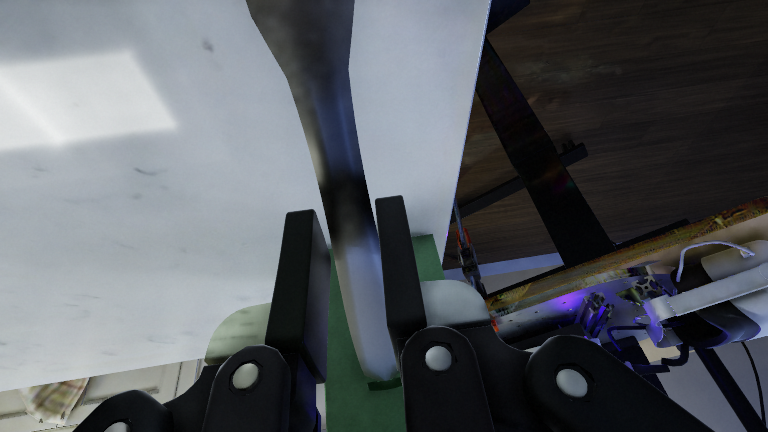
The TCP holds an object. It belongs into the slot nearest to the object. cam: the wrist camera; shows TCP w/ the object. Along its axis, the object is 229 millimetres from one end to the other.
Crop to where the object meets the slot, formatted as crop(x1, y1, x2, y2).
crop(310, 280, 460, 430)
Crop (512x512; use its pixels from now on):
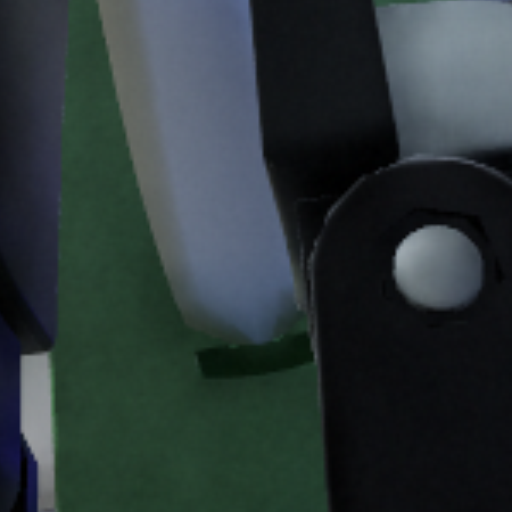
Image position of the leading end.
(257, 333)
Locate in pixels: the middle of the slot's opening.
(263, 356)
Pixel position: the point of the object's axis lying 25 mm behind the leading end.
(230, 212)
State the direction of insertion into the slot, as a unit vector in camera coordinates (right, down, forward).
[0.03, 0.59, 0.80]
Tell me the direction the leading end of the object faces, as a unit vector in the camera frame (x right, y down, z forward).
[0.12, 0.79, 0.60]
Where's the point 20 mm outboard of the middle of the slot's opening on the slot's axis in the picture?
(259, 321)
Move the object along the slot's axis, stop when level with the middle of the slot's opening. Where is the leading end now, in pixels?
(262, 366)
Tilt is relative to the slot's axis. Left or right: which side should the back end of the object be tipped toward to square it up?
Right
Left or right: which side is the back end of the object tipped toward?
Left
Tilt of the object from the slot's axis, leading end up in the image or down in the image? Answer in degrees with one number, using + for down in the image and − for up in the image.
+16
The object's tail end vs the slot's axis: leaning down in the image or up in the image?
up
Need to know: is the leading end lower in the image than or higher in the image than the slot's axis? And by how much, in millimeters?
1.2 mm lower
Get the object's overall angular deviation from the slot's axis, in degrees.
17
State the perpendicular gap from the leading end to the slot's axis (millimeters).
1.2
